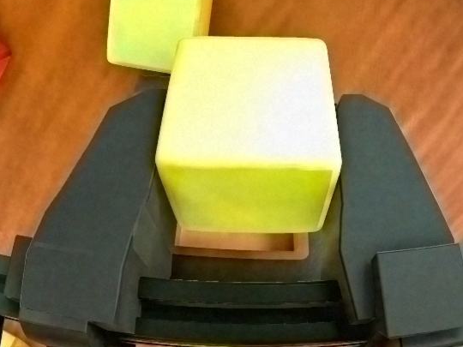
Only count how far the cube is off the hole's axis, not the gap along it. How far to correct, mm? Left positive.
4.4 mm

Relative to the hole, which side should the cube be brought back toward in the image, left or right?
Left

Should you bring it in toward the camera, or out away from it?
Out away from it

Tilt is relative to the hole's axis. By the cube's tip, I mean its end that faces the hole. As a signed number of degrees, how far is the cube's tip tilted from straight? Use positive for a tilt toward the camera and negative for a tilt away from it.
-5°

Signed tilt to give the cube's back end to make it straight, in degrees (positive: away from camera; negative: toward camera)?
+5°
